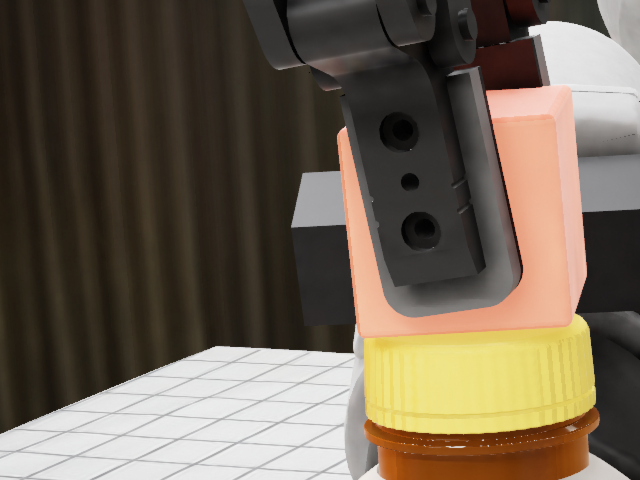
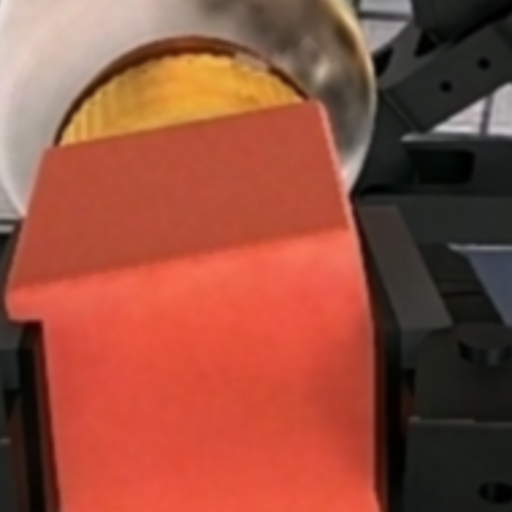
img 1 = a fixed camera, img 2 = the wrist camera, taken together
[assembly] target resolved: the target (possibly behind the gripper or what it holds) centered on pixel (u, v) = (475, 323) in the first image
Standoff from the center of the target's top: 2.3 mm
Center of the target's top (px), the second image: (200, 236)
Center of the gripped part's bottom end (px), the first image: (476, 308)
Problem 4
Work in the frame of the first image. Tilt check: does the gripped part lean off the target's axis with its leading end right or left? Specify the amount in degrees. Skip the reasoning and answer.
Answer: 1.9° right
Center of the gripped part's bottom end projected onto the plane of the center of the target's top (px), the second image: (206, 237)
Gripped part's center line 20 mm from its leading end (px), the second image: (209, 332)
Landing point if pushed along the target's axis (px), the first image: (477, 322)
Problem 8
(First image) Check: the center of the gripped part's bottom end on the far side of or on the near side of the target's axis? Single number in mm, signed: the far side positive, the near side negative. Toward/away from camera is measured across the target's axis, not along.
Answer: 0.7
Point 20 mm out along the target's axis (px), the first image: (468, 207)
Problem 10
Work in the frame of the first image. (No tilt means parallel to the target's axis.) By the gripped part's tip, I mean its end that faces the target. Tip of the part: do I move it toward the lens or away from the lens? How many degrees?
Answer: Toward the lens, 2.9°
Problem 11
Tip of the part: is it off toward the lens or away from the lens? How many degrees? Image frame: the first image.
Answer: Away from the lens, 2.9°
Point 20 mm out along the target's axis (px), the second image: (211, 322)
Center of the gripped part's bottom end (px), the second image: (207, 246)
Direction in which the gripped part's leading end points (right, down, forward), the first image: [0.11, 0.98, 0.19]
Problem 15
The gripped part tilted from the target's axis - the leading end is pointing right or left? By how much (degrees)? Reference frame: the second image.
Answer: 3.2° right
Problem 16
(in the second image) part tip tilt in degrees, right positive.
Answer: 3.2
